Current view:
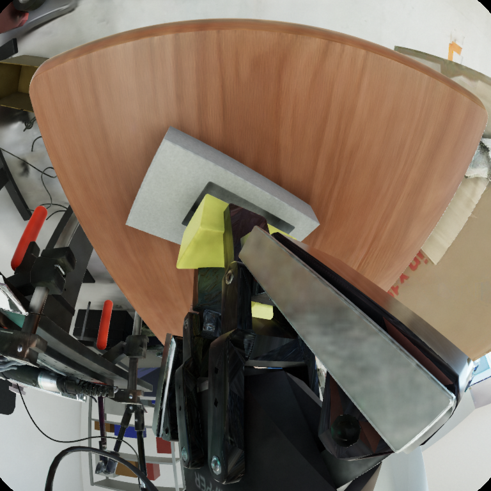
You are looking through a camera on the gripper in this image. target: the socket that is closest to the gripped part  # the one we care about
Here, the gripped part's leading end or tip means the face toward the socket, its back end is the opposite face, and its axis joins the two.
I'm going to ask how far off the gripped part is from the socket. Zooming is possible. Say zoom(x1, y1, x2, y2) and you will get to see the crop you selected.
zoom(120, 70, 360, 310)
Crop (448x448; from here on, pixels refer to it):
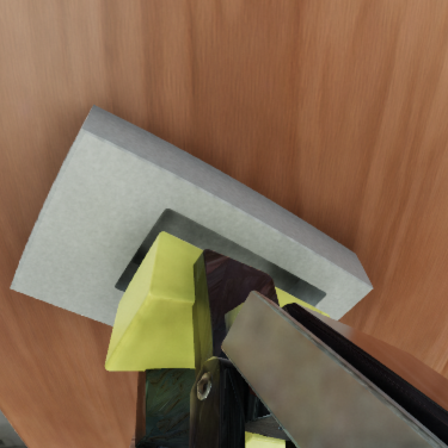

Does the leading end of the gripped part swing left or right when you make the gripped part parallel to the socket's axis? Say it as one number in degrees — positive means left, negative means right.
5

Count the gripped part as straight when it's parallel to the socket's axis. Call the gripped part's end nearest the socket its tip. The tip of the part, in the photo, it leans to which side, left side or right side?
right

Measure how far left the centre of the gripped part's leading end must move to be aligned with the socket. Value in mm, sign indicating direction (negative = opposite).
0

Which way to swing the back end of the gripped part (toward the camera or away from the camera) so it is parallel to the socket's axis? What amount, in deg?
3° away

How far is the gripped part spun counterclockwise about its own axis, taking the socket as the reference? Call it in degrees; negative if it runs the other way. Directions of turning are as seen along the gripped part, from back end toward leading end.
3

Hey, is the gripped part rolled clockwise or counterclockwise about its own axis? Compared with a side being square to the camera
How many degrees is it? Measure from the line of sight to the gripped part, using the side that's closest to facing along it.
34° clockwise

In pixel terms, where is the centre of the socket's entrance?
(226, 288)

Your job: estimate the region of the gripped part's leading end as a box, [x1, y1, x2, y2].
[118, 228, 333, 365]

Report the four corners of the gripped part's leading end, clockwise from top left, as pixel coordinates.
(161, 228), (333, 312), (277, 365), (118, 301)

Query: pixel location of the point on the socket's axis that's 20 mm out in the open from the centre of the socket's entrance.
(234, 335)

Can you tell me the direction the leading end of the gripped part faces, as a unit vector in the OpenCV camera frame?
[-0.04, -0.70, 0.71]

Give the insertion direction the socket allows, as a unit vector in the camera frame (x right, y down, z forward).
[-0.13, -0.73, 0.67]

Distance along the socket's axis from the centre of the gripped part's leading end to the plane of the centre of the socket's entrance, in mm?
9 mm

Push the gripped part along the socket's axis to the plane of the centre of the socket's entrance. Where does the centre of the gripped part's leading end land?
(224, 287)
